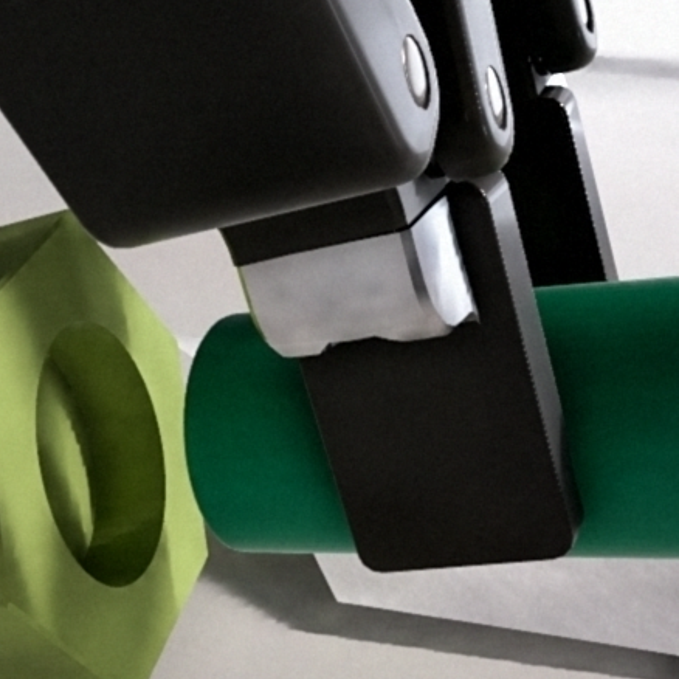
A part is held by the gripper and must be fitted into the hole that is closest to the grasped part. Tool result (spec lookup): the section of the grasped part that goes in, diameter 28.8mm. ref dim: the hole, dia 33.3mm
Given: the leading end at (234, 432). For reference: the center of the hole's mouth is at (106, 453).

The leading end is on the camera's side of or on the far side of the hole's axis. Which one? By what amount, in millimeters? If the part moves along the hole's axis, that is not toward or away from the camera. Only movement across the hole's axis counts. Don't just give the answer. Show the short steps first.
Leading end at (234, 432), hole at (106, 453)
Gap along the axis ≈ 15.4 mm
Pushed straight in, it lands at (122, 450)
Its miss has a component of 16.7 px away from the camera
Scale that way ≈ 3.65 px/mm
Offset = 16.7 / 3.65 = 4.6 mm
=> far side, 4.6 mm
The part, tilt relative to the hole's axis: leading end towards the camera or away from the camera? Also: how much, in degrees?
away, 4 degrees
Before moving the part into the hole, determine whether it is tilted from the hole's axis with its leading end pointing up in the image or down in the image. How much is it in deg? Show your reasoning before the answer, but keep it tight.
Leading end at (234, 432)
30 mm back along its center line: (482, 423)
If it were straight, that would be at (483, 393)
The difference has a component of 29.5 px down in the image
At about 9.07 px/mm, that's 29.5 / 9.07 = 3.3 mm
Its rear end leans asin(3.3 / 30) = 6° that way, so its leading end points up in the image
=> up, 6 degrees
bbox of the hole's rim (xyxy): [35, 320, 165, 586]
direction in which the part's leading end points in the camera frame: [-0.85, 0.03, 0.53]
